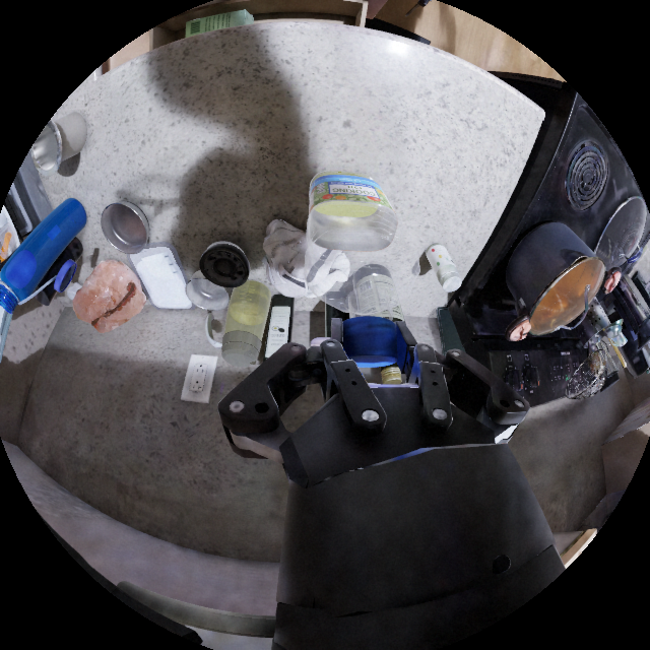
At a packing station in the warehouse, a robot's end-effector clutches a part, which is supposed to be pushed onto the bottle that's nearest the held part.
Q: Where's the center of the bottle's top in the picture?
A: (372, 319)
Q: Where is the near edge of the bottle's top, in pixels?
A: (370, 305)
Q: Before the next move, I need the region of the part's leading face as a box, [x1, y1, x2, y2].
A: [338, 315, 395, 335]
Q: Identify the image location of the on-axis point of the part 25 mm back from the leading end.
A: (367, 360)
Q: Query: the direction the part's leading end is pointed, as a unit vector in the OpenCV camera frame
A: [0.05, -0.93, 0.35]
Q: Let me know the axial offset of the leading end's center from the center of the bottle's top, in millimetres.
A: 17 mm
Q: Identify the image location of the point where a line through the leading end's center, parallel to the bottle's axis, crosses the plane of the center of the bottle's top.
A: (364, 308)
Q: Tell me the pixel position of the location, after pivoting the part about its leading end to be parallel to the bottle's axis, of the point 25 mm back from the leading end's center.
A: (371, 357)
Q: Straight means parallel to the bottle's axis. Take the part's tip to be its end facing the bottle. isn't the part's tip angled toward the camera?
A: yes
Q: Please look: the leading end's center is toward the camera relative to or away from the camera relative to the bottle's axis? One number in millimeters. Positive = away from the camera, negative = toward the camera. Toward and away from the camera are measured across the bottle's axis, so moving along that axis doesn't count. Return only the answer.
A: -16
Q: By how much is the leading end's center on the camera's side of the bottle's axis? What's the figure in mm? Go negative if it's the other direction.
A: 16
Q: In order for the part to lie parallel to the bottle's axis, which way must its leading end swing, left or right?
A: left
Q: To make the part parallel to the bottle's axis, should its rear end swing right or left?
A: right
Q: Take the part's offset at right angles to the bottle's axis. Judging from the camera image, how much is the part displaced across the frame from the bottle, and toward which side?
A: 5 mm toward the left
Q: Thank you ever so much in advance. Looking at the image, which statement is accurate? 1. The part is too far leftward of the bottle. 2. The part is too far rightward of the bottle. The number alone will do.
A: 1
